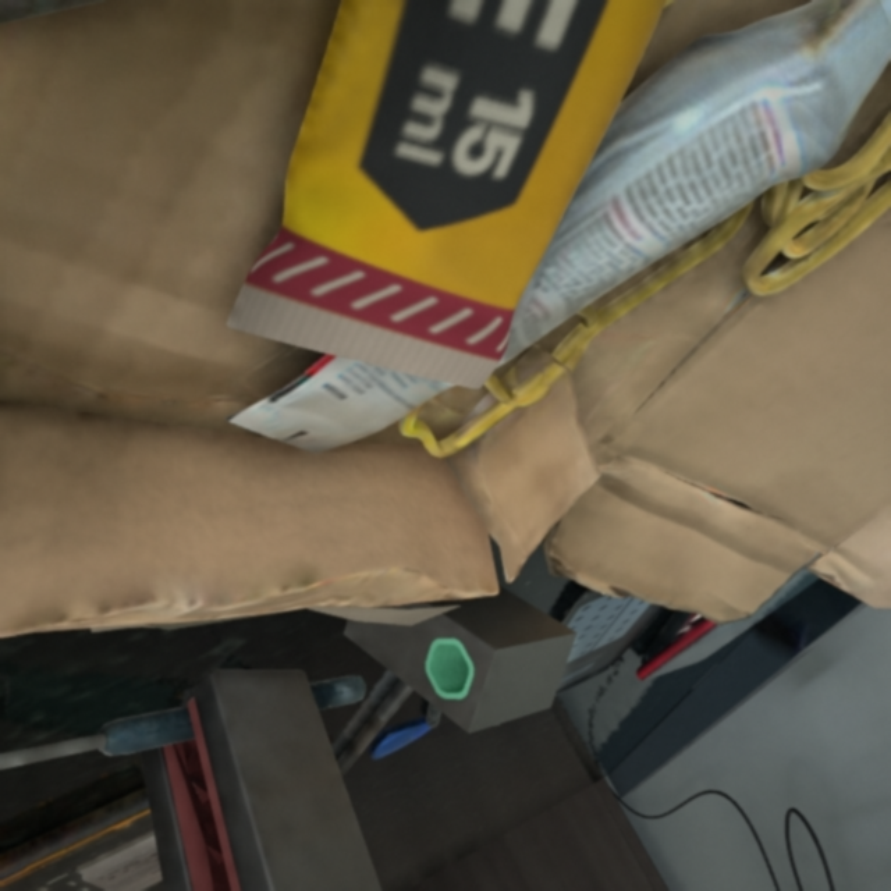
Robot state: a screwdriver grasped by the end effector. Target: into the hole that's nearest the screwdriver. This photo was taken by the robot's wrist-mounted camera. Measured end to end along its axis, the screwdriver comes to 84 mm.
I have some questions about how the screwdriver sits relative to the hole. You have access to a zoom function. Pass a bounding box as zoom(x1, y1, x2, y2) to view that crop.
zoom(260, 530, 530, 800)
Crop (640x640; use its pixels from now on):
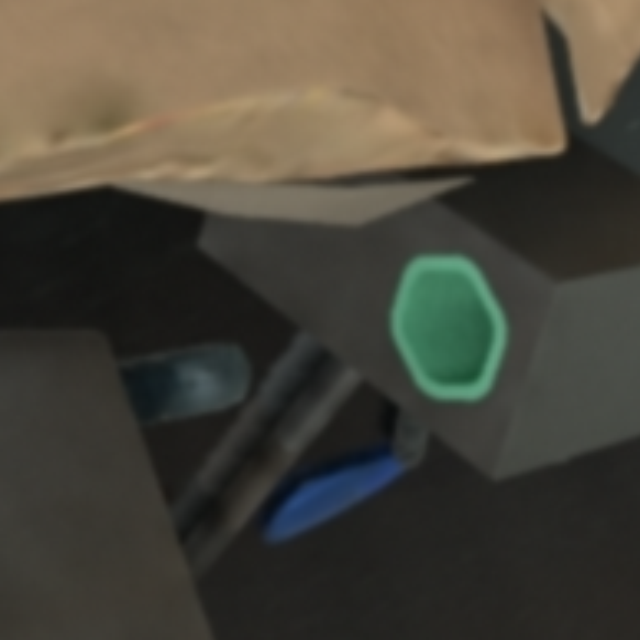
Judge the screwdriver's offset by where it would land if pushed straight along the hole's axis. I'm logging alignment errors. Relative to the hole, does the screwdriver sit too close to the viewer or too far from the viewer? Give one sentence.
It sits too close to the viewer.
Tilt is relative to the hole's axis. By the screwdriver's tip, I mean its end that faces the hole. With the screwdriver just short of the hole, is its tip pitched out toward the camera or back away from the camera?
Back away from the camera
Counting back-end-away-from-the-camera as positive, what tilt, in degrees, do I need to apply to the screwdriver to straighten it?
6 degrees
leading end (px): (236, 371)
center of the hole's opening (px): (447, 327)
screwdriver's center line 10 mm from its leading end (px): (146, 390)
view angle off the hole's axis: 42°
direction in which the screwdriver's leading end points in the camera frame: [0.58, 0.10, 0.81]
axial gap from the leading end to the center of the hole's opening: 26 mm
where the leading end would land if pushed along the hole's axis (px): (453, 324)
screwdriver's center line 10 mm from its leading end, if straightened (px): (136, 393)
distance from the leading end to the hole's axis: 1 mm
